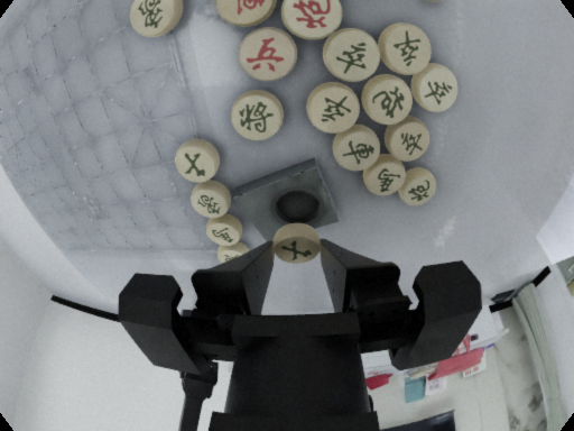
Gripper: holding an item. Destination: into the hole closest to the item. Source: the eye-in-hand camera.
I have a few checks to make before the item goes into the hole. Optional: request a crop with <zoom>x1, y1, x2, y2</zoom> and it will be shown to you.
<zoom>240, 160, 360, 280</zoom>
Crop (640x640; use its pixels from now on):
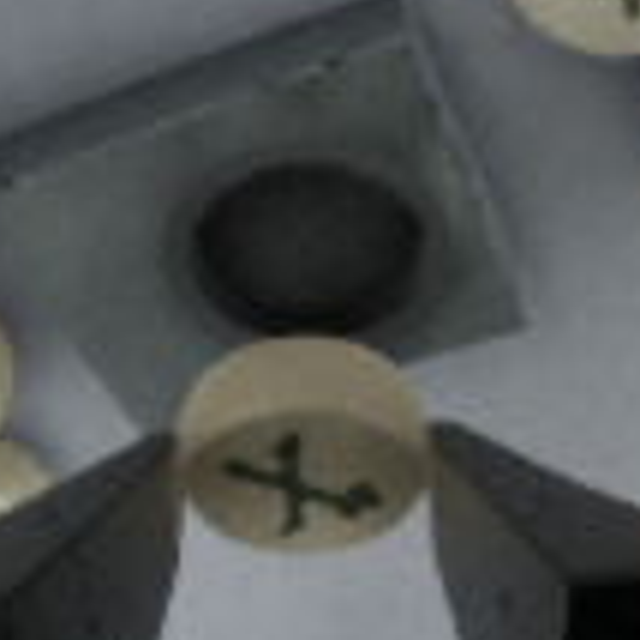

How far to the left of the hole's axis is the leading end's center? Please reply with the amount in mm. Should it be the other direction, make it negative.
+1

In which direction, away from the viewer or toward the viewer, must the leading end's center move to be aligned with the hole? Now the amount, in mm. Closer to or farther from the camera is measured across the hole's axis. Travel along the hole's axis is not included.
5 mm toward

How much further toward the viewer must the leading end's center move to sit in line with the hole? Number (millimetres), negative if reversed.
+5
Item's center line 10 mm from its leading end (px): (303, 469)
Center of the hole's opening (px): (308, 258)
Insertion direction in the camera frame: [0.03, -0.69, 0.72]
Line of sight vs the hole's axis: 42.0°
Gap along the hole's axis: 29 mm
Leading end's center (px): (302, 415)
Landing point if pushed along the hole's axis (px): (302, 282)
